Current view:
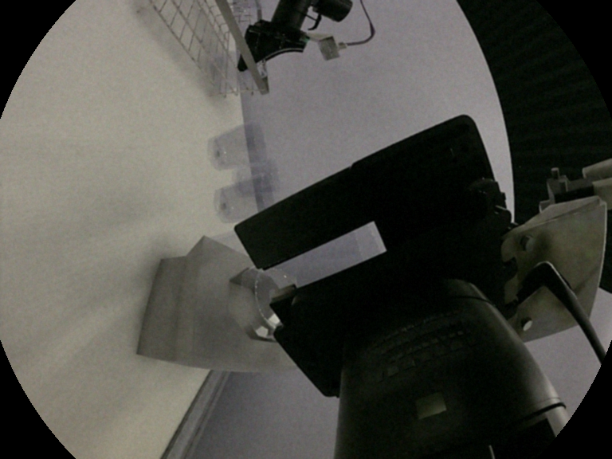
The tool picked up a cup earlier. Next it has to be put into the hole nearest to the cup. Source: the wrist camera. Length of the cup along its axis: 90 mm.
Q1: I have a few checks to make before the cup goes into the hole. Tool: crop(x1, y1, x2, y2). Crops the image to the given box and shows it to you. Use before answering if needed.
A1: crop(170, 230, 330, 390)
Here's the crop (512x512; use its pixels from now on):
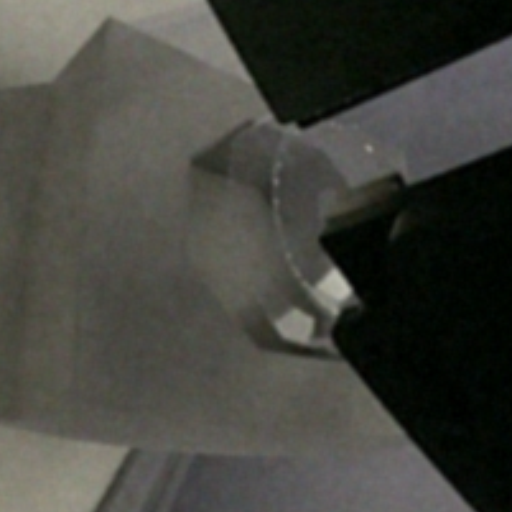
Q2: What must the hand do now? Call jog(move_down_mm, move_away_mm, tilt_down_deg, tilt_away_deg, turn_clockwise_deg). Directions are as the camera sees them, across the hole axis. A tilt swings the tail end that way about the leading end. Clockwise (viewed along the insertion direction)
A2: jog(-0.9, 14.8, -10, -4, 0)
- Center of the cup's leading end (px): (317, 228)
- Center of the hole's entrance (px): (293, 237)
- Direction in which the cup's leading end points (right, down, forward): [-0.84, 0.38, 0.37]
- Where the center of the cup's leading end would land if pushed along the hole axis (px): (261, 258)
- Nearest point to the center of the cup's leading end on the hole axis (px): (347, 207)
